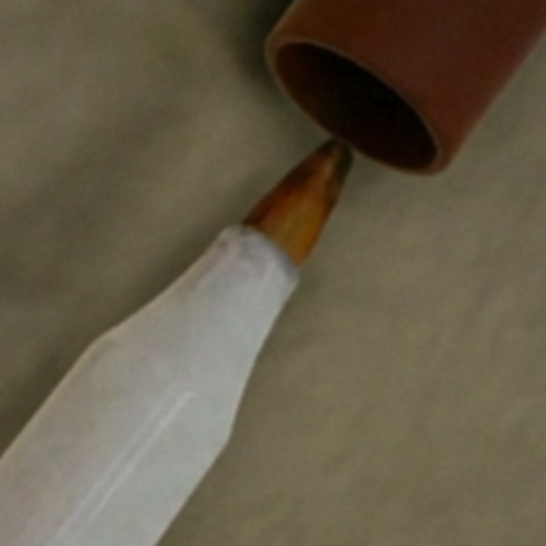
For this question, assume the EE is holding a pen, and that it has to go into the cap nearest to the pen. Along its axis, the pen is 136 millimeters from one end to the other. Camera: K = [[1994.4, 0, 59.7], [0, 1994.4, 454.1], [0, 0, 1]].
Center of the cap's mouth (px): (354, 106)
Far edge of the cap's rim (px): (335, 134)
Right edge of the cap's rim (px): (432, 163)
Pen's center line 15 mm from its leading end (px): (169, 378)
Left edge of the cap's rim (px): (277, 50)
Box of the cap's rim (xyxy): [276, 41, 435, 168]
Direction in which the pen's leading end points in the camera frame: [0.59, -0.78, 0.23]
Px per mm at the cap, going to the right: 20.5
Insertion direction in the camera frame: [0.59, -0.79, 0.15]
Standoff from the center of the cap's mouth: 2 mm
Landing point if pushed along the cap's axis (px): (363, 119)
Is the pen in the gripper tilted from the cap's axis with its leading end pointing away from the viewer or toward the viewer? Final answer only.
Away
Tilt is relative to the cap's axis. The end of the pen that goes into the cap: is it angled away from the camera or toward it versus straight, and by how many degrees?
Away from the camera, 5°
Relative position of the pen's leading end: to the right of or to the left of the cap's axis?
Right
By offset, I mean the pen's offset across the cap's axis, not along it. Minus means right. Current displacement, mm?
-1 mm
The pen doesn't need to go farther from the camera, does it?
No, it doesn't.
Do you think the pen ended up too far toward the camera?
No
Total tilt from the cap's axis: 5°
